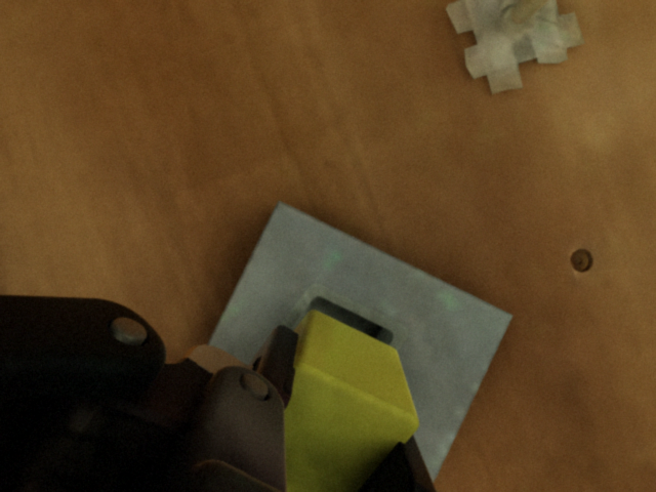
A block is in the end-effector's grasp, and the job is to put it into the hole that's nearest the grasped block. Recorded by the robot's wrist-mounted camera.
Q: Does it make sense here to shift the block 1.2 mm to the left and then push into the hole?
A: No. That move goes the wrong way. Tilt the block's rear end 3° to the right and 11° toward the top of the picture, pivoting on its leading end. Move the block 1.2 mm to the right. Then guide it straight in.
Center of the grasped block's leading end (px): (326, 365)
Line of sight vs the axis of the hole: 14°
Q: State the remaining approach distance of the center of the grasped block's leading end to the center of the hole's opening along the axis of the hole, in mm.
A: Can't tell exactly when looking along the axis: roughly 3 to 17 mm. A side view would settle it.
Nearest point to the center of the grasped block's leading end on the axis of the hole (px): (330, 363)
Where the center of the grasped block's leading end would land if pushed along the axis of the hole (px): (325, 352)
